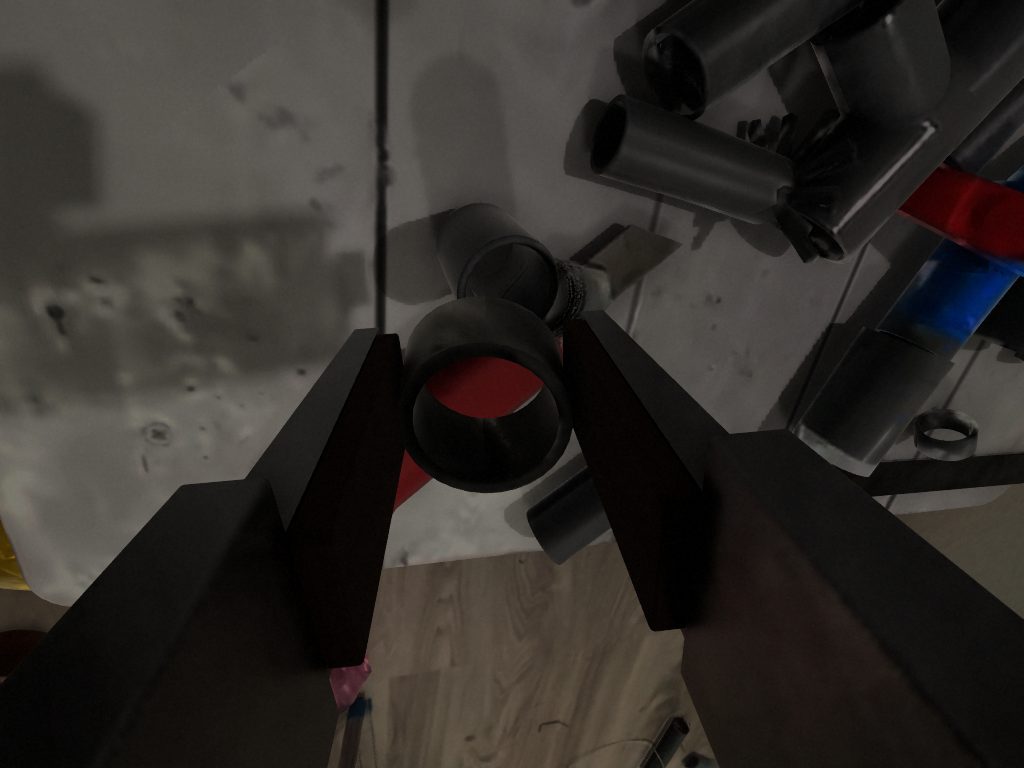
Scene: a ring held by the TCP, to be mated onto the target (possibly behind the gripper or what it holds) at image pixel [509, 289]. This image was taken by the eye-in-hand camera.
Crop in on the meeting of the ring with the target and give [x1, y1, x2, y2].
[270, 90, 660, 480]
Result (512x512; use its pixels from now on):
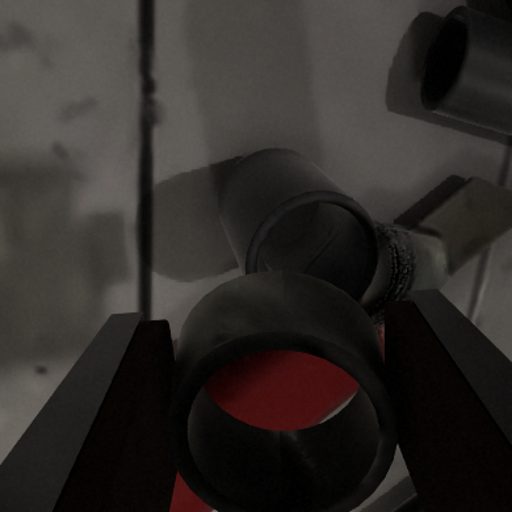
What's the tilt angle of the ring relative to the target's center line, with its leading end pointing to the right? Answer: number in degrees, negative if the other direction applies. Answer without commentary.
10
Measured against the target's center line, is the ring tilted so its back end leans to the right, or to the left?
left
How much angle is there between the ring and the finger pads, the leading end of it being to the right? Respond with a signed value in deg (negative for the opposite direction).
1
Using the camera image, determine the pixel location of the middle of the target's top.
(314, 261)
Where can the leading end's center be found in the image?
(280, 359)
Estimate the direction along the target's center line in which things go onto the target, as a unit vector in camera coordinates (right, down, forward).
[-0.26, -0.47, 0.85]
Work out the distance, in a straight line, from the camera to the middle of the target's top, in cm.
12.7 cm
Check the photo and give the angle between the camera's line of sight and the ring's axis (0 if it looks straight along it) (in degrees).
28
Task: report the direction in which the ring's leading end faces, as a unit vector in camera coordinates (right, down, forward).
[-0.08, -0.50, 0.86]
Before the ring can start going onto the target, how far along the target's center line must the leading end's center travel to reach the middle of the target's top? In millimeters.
36.7 mm
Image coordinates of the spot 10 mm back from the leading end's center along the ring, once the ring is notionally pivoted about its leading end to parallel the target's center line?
(298, 396)
